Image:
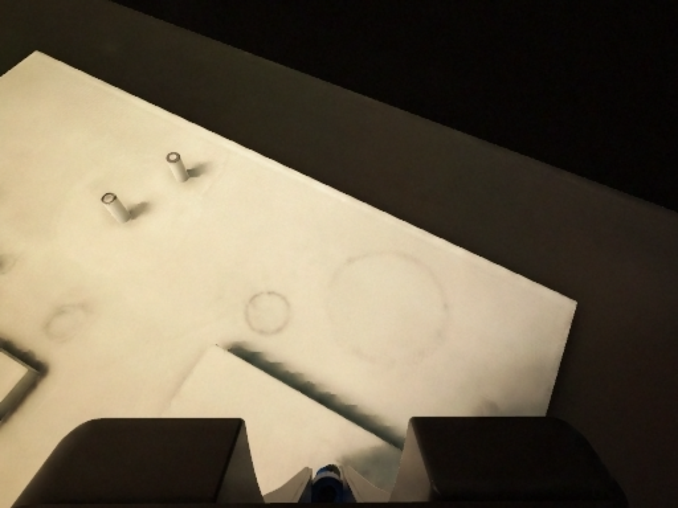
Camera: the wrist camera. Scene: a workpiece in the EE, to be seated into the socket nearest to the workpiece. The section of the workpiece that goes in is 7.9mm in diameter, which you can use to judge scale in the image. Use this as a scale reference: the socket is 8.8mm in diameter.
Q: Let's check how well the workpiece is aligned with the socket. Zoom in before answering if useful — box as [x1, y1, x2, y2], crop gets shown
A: [270, 368, 410, 508]
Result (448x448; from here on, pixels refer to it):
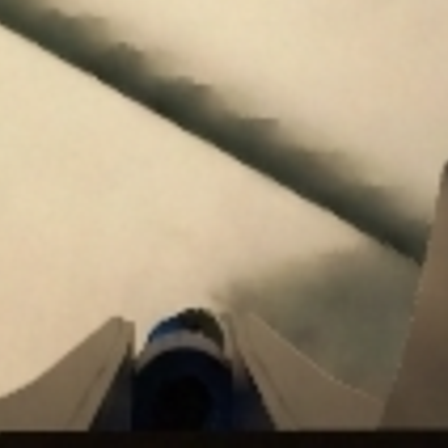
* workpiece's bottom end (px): (175, 350)
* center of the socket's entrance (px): (195, 347)
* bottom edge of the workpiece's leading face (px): (175, 386)
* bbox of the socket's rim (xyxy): [160, 308, 230, 387]
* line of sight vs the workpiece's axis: 12°
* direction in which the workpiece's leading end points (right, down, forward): [-0.06, 0.28, 0.96]
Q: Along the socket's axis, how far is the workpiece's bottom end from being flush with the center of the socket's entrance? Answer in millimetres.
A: Can't tell exactly from nearly end-on: about 0 to 20 mm. A side view would settle it.
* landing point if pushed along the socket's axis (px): (175, 349)
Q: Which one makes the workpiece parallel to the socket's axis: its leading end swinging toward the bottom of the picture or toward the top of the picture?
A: down
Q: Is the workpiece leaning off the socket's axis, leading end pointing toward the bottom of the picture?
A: no
